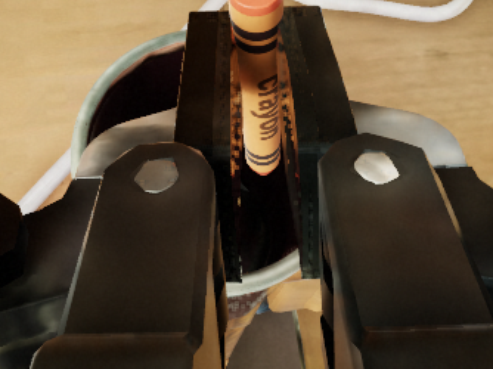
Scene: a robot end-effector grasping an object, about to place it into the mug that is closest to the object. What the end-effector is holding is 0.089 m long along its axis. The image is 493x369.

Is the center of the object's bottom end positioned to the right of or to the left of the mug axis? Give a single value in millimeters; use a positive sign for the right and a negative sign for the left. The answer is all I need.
+13.9
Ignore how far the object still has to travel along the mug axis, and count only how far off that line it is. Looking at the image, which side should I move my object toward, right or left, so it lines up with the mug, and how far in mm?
Left, 13.9 mm
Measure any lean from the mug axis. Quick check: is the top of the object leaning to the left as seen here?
Yes.
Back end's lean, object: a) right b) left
b
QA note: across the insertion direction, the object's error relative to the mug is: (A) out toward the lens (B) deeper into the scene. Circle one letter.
A
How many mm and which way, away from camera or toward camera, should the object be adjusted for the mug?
3.4 mm away from the camera.
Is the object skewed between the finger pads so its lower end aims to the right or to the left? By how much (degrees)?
0 degrees
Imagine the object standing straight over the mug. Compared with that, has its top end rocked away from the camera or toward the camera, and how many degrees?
Toward the camera, 8 degrees.
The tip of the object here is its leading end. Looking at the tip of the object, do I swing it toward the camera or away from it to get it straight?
Toward
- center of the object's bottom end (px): (263, 169)
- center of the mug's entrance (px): (214, 143)
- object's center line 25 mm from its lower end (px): (262, 136)
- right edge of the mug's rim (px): (341, 182)
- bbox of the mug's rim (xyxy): [84, 37, 340, 276]
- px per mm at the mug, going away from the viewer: 3.5
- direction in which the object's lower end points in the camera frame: [0.09, 0.49, 0.87]
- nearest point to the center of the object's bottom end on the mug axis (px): (214, 142)
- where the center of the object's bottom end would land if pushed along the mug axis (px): (262, 171)
